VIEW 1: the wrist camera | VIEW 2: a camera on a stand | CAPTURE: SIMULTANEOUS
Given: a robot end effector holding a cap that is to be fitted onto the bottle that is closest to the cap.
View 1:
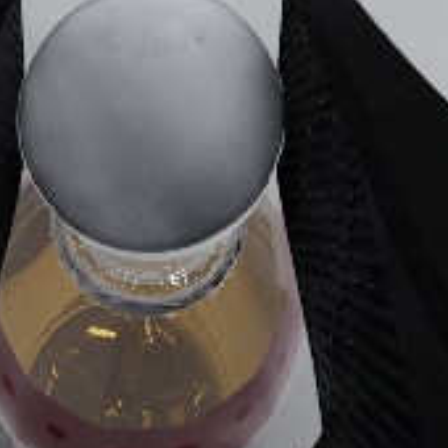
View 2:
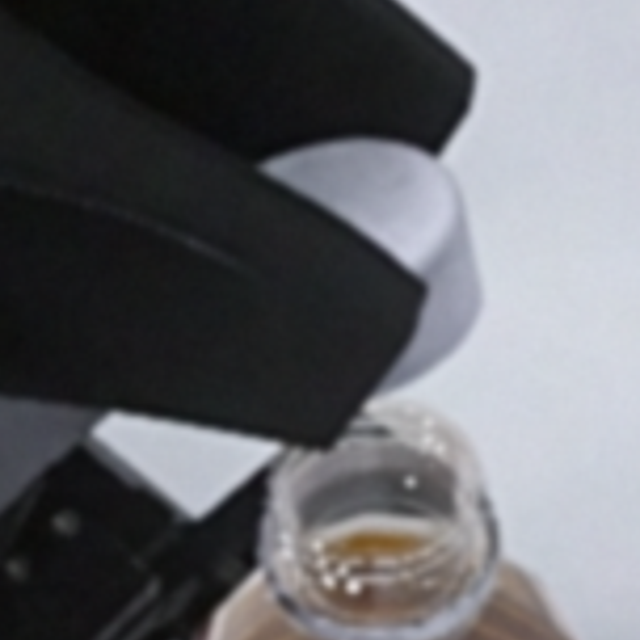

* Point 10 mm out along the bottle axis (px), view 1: (157,152)

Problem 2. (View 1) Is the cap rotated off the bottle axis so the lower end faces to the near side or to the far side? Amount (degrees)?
Far side, 11°
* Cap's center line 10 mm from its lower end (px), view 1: (151,112)
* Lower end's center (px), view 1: (154,129)

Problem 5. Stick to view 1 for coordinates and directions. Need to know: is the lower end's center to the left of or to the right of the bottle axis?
Left

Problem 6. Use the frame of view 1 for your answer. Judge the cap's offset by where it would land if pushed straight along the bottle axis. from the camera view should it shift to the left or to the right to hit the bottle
to the right
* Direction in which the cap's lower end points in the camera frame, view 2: [0.27, 0.71, 0.65]
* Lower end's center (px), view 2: (344,315)

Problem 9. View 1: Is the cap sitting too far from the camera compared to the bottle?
No

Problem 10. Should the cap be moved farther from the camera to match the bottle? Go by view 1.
Yes
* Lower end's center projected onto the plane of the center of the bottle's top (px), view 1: (146,197)
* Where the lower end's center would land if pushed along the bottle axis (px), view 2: (356,464)
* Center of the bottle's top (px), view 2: (378,475)
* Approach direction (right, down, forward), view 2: [0.10, 0.64, 0.76]
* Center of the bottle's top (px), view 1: (154,177)
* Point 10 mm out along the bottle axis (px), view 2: (375,419)
